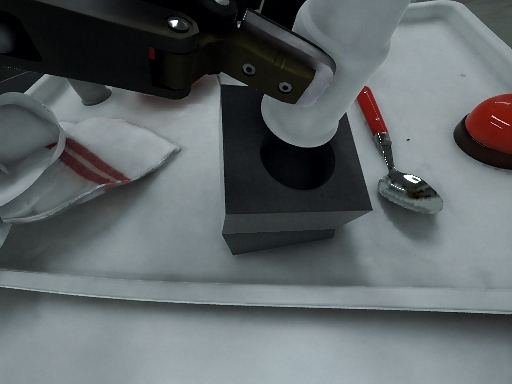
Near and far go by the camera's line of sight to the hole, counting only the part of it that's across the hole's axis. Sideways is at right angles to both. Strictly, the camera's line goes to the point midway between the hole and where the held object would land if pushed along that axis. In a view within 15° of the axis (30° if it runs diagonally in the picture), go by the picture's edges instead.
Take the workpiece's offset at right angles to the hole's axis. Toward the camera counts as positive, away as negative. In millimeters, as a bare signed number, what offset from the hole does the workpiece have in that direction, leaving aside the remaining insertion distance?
-16
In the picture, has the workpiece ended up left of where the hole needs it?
Yes
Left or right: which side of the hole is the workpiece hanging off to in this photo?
left
